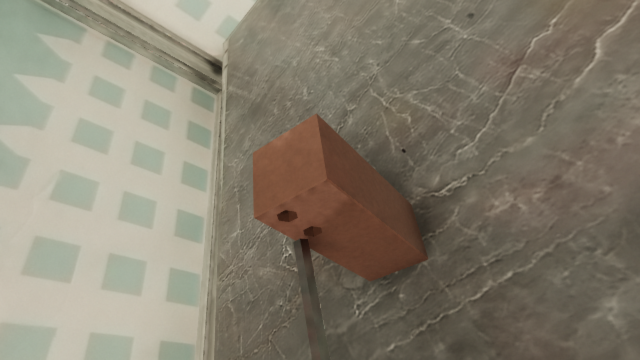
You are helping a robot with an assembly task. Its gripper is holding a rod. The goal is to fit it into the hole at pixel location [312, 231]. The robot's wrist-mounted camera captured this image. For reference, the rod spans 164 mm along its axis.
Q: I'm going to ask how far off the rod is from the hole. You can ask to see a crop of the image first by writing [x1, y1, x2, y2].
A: [240, 190, 370, 320]
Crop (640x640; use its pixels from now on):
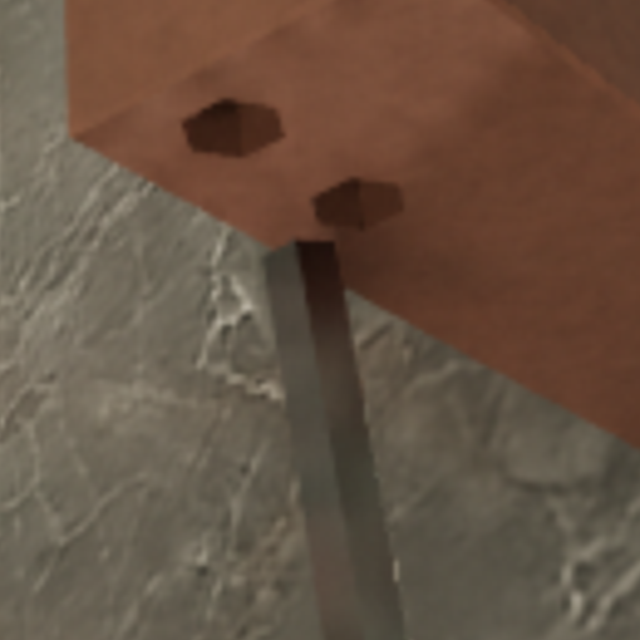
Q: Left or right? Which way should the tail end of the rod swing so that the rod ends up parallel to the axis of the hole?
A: left
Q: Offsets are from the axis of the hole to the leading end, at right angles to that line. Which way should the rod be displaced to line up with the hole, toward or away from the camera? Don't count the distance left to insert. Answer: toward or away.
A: toward
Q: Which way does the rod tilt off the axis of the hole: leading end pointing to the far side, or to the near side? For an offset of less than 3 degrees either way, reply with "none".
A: none
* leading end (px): x=301, y=259
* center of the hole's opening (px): x=358, y=204
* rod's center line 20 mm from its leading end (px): x=355, y=569
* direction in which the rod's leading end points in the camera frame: [-0.18, -0.77, 0.62]
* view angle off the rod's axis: 60 degrees
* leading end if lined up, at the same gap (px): x=362, y=235
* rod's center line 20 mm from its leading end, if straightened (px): x=331, y=575
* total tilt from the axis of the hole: 4 degrees
